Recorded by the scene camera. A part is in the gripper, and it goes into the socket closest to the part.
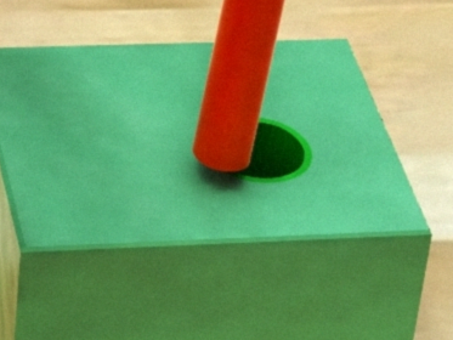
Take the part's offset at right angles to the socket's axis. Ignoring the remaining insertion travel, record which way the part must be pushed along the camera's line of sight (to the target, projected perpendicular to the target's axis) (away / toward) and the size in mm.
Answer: Away, 7.7 mm
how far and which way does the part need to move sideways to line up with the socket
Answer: 5.7 mm right
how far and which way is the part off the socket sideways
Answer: 5.7 mm left
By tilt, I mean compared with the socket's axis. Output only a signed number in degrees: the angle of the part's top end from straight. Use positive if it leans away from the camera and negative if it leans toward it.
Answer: 4
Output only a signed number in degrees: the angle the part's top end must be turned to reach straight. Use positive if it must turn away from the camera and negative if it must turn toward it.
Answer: -4
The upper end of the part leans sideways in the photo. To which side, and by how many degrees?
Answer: Right, 4°
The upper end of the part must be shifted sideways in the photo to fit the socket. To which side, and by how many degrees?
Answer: Left, 4°
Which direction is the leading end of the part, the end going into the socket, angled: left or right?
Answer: left
